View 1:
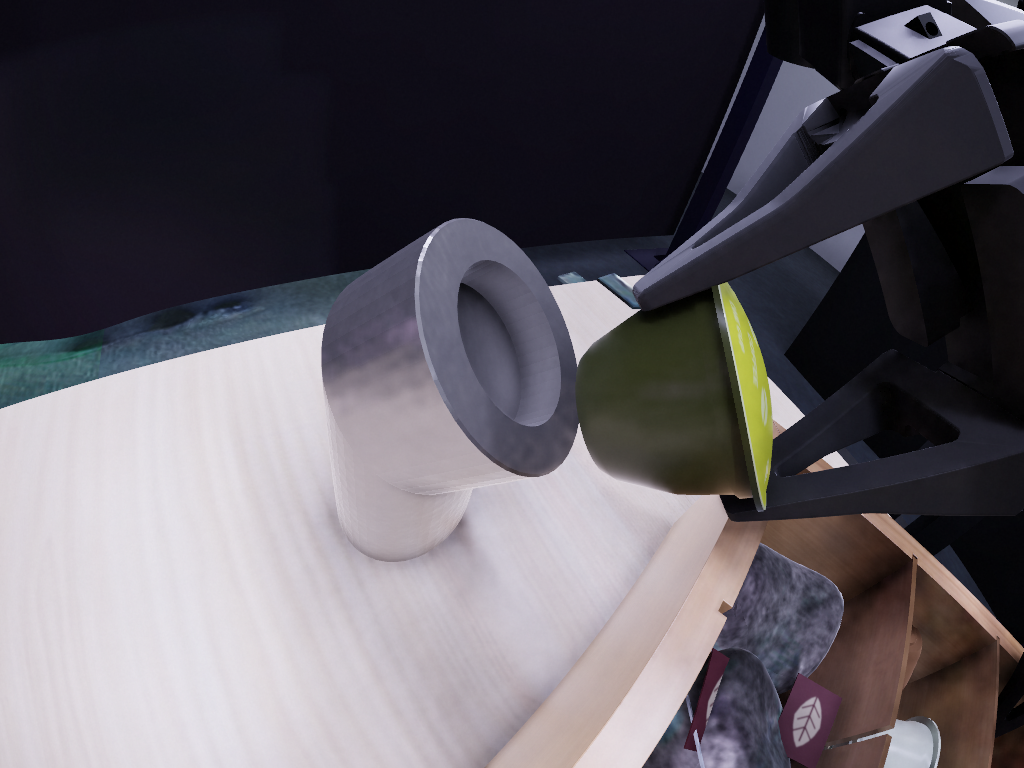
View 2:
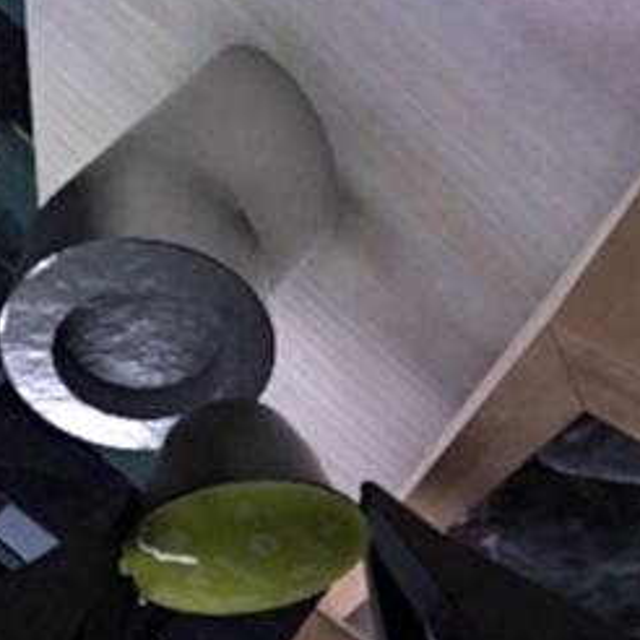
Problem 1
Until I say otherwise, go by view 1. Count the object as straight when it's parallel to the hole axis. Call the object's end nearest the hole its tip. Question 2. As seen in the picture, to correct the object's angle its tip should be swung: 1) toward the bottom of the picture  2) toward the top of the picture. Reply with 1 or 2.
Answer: 1
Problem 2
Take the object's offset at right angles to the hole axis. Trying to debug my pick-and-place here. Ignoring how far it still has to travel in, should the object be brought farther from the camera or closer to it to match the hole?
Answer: Farther
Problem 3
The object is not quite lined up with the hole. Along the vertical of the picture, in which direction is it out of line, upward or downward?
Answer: Downward
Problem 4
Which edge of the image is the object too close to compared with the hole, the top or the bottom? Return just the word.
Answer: bottom
